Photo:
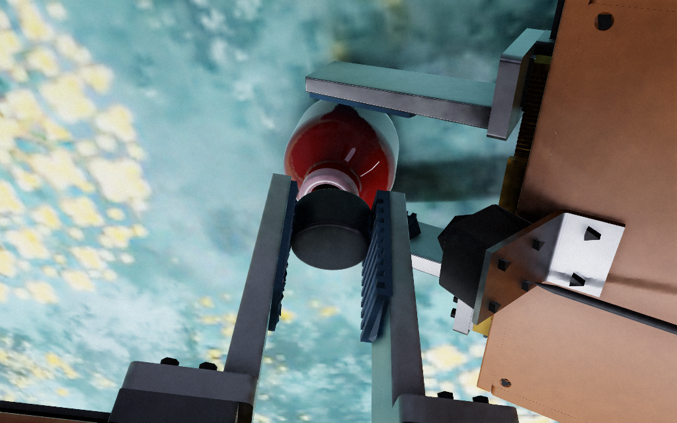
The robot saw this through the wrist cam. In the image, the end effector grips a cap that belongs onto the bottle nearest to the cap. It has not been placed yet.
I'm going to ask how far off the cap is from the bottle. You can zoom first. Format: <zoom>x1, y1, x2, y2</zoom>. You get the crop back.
<zoom>280, 140, 450, 310</zoom>
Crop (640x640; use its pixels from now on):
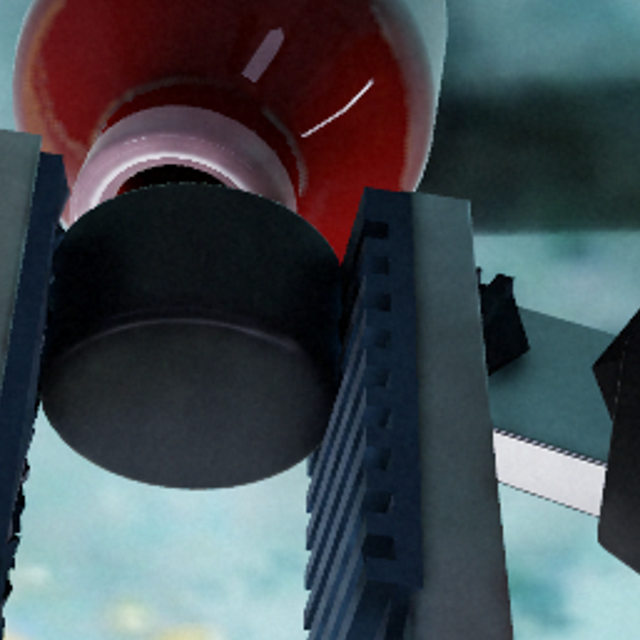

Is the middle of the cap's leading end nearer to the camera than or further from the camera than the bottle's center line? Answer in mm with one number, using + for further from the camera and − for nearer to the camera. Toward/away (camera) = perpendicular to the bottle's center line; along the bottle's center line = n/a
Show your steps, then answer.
Leading end at (196, 283), bottle at (178, 234)
Gap along the axis ≈ 15.4 mm
Pushed straight on, it lands at (224, 194)
Its miss has a component of 51.5 px nearer to the camera
Scale that way ≈ 8.87 px/mm
Offset = 51.5 / 8.87 = 5.8 mm
Answer: -5.8

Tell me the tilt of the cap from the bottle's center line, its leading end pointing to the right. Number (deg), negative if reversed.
-10

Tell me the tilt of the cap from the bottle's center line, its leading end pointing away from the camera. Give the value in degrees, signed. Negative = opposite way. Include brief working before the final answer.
Leading end at (196, 283)
10 mm back along its center line: (190, 372)
If it were straight, that would be at (176, 347)
The difference has a component of 22.2 px further from the camera
At about 9.54 px/mm, that's 22.2 / 9.54 = 2.3 mm
Its back end leans asin(2.3 / 10) = 13° that way, so its leading end points nearer to the camera
Answer: -13
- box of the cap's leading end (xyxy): [50, 180, 344, 375]
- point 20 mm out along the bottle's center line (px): (138, 353)
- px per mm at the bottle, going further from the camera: 8.7
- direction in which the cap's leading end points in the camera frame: [0.05, -0.75, 0.66]
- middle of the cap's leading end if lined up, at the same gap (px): (148, 323)
